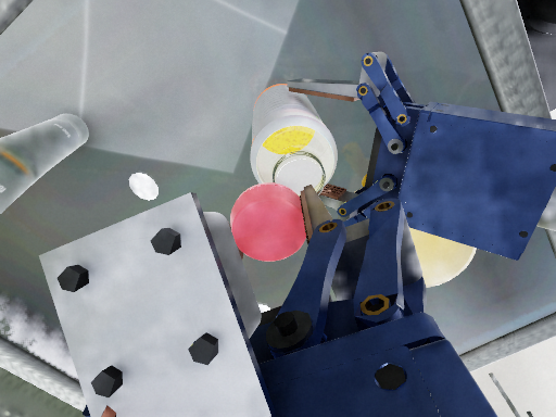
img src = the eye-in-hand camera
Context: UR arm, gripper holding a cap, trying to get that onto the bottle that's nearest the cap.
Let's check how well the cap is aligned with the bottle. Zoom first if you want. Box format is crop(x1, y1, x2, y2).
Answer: crop(210, 60, 420, 270)
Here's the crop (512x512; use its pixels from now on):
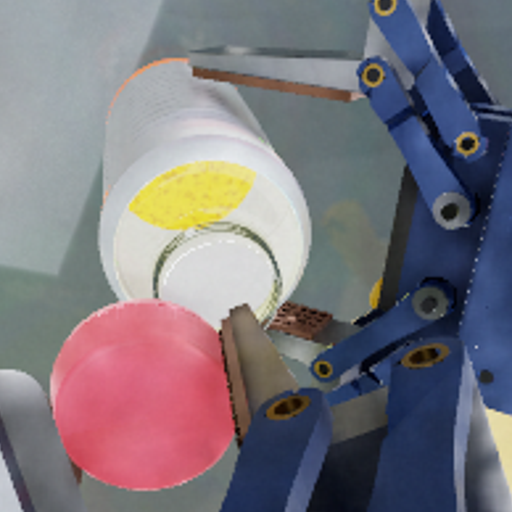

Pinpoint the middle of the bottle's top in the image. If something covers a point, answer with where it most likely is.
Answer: (219, 297)

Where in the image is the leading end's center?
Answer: (144, 373)

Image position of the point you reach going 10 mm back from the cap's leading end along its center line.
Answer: (145, 398)

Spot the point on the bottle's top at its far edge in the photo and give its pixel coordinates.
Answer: (226, 350)

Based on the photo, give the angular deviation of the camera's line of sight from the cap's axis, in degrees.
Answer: 30

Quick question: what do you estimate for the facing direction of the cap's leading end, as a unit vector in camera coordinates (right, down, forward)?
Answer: [-0.05, -0.49, 0.87]

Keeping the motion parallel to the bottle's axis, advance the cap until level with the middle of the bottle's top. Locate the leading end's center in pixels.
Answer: (141, 321)

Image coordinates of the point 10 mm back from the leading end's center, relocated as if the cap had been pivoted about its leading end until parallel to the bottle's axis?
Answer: (145, 397)

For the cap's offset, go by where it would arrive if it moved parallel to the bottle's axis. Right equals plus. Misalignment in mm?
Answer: -19.6 mm

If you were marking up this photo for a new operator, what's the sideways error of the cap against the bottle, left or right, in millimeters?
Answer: Left, 19.6 mm

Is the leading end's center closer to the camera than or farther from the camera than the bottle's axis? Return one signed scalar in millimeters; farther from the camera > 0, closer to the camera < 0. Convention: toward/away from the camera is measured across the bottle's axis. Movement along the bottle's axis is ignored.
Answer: 3.3

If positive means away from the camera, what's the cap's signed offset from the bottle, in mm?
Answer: +3.3 mm
